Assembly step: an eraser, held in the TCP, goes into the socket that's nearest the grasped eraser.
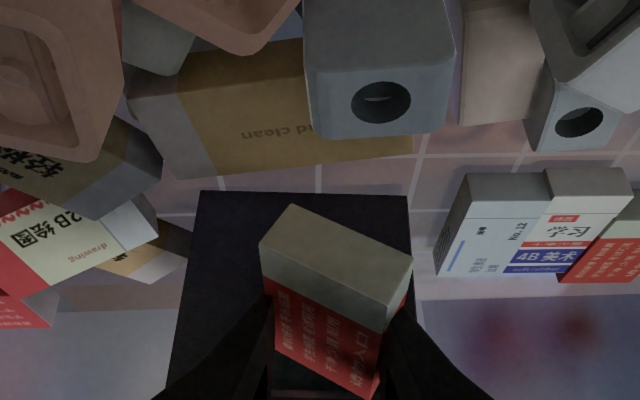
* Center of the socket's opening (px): (327, 360)
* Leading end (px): (330, 354)
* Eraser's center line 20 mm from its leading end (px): (332, 314)
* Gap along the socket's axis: 0.004 m
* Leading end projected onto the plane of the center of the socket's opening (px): (330, 359)
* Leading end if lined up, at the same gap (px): (327, 354)

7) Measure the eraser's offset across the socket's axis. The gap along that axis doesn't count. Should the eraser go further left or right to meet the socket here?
left

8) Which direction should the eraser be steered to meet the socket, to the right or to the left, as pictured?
It should be steered to the left.

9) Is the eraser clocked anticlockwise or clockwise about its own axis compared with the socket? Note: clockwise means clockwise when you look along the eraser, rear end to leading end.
Clockwise

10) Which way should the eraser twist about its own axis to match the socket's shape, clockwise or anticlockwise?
Anticlockwise

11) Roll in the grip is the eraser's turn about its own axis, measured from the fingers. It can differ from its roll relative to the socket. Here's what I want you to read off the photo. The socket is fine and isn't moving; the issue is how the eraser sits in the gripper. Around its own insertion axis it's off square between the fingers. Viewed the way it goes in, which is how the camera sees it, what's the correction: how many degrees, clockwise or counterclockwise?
28.2 degrees counterclockwise

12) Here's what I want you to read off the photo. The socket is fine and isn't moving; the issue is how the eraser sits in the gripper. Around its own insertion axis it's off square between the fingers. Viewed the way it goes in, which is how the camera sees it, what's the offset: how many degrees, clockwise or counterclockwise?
28.2 degrees clockwise

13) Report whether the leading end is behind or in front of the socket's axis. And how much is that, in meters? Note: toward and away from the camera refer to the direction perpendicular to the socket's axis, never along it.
0.000 m

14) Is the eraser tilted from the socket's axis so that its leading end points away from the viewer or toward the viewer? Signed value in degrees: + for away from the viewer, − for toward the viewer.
-7.0
